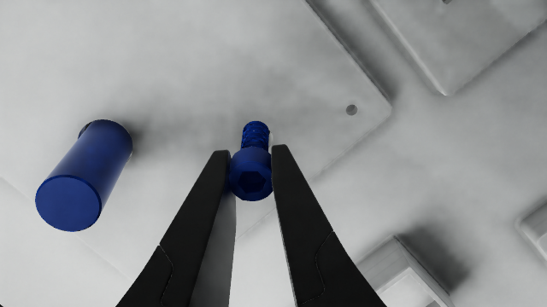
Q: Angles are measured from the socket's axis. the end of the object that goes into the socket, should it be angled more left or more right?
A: left
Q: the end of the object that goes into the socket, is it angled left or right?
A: right
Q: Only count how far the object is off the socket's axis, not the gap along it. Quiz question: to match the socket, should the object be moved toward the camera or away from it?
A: Away from it
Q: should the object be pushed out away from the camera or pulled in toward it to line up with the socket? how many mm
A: pushed out away from the camera, 6.3 mm
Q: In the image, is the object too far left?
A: Yes
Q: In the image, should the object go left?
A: No
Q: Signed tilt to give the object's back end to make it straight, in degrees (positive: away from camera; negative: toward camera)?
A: -7.7°
